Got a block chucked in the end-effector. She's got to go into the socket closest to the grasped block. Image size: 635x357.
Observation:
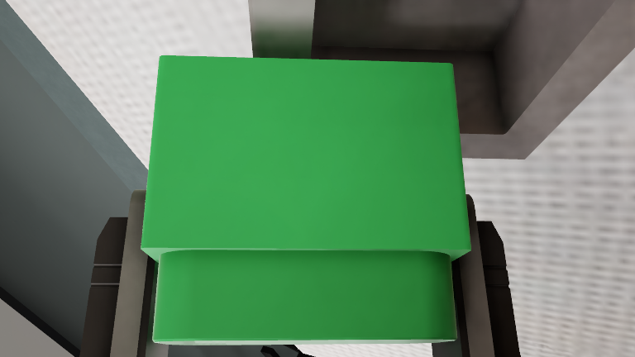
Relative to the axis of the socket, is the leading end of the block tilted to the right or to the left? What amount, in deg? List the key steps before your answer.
Leading end at (302,121)
50 mm back along its center line: (302,316)
If it were straight, that would be at (301,315)
The difference has a component of 0.4 px to the left
At about 4.31 px/mm, that's 0.4 / 4.31 = 0.1 mm
Its rear end leans asin(0.1 / 50) = 0° that way
So: 0°

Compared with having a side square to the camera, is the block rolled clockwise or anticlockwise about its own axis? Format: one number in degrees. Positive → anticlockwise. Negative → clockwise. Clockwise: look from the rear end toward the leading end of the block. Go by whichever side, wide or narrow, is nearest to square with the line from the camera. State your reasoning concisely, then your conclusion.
Across its leading end, its midline runs from (183,118) to (419,123)
Square to the camera, that would run from (184,120) to (420,121)
So it's rolled about 2° clockwise
So: -2

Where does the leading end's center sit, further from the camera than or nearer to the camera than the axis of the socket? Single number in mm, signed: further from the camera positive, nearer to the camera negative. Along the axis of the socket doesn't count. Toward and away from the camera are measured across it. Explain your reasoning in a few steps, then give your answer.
Leading end at (302,121), socket at (431,75)
Gap along the axis ≈ 9.2 mm
Pushed straight in, it lands at (303,90)
Its miss has a component of 7.7 px further from the camera
Scale that way ≈ 2.07 px/mm
Offset = 7.7 / 2.07 = 3.7 mm
So: +3.7

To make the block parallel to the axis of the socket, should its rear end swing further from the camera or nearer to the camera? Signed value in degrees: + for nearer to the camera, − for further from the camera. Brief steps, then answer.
Leading end at (302,121)
50 mm back along its center line: (302,316)
If it were straight, that would be at (301,315)
The difference has a component of 3.1 px further from the camera
At about 0.87 px/mm, that's 3.1 / 0.87 = 3.6 mm
Its rear end leans asin(3.6 / 50) = 4° that way, so its leading end points nearer to the camera
So: +4

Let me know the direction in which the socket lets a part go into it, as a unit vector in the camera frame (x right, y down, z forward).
[0.00, -0.92, 0.39]
